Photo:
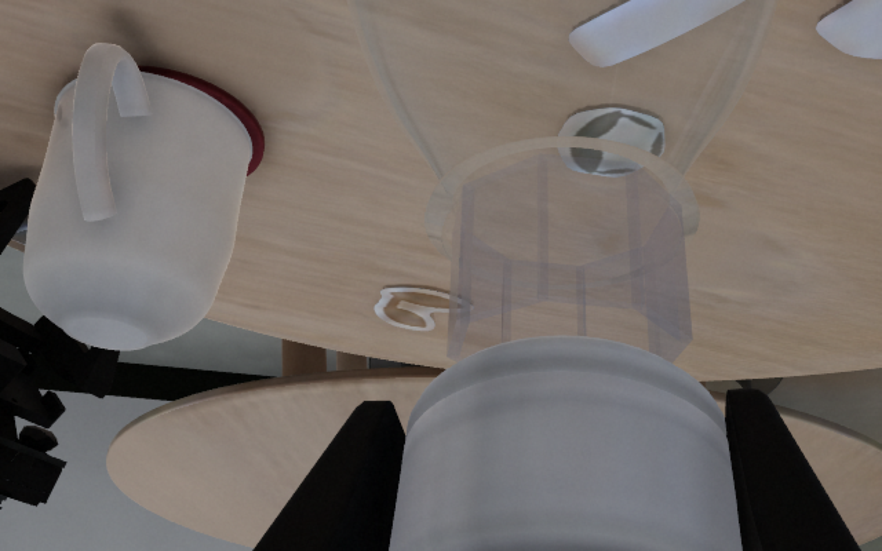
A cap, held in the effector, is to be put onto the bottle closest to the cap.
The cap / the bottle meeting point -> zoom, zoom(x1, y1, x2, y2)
zoom(330, 71, 810, 551)
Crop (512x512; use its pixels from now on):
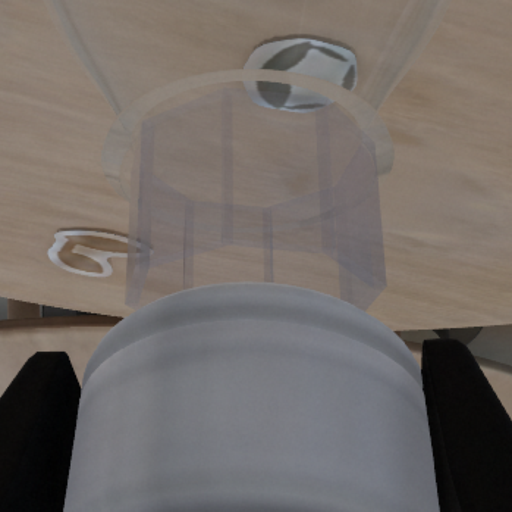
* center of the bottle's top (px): (250, 296)
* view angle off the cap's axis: 56°
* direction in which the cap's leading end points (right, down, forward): [0.09, -0.73, 0.68]

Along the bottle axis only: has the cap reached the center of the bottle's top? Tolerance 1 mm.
no
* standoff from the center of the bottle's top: 9.1 mm
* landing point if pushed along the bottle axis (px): (249, 289)

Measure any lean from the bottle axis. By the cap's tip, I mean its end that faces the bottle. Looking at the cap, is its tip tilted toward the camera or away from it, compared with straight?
away

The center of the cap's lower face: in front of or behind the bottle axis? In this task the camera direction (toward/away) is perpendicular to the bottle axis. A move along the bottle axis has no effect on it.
in front

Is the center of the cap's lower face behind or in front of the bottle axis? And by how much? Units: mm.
1.8 mm in front

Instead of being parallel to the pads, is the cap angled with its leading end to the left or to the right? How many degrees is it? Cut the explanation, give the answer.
0°

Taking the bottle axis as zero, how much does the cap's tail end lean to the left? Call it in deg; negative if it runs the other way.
1
